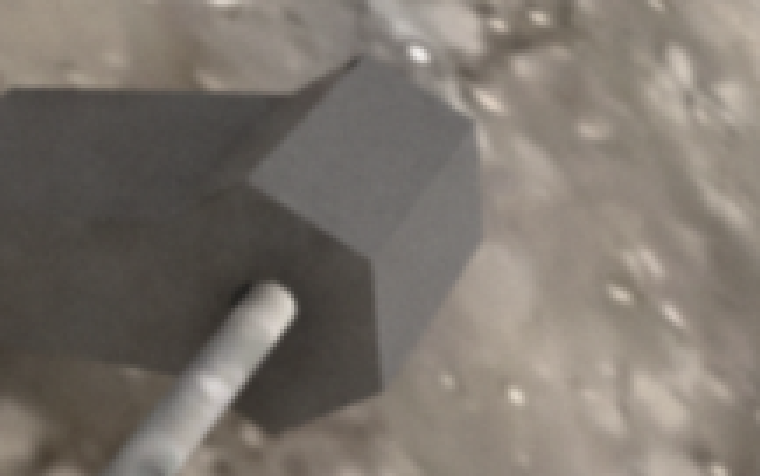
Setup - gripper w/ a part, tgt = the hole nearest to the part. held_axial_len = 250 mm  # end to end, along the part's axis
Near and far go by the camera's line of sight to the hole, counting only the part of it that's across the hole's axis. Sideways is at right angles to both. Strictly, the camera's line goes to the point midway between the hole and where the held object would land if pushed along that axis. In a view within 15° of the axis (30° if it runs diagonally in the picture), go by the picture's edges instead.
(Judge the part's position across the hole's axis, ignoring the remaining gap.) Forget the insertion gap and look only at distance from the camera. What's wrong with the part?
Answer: Too close to the camera.

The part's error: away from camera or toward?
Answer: Toward the camera.
